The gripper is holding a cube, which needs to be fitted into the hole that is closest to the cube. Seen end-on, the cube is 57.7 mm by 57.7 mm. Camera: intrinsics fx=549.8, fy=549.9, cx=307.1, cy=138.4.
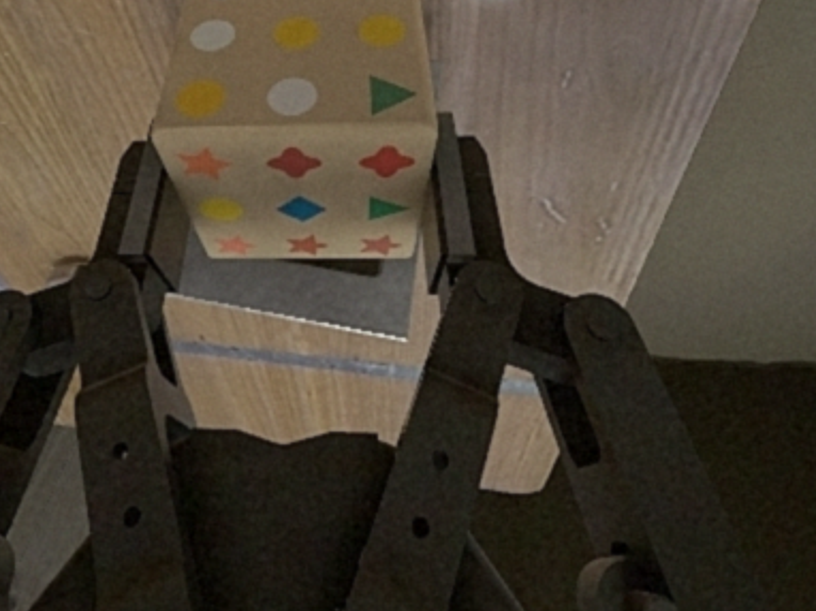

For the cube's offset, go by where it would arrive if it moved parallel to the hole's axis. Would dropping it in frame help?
No

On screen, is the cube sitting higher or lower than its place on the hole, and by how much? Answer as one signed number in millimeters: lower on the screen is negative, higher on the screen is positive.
-2.9 mm

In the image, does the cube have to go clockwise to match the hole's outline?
Yes.

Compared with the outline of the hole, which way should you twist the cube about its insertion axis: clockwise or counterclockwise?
Twist it clockwise.

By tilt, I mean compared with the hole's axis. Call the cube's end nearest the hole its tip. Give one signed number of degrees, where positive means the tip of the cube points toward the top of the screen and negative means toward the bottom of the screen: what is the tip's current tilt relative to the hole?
-23

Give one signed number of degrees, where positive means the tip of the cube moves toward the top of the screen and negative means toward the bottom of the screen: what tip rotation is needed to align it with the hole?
23

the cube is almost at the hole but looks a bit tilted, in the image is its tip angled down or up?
its tip is angled down.

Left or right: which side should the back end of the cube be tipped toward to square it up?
Right

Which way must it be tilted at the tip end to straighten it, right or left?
left
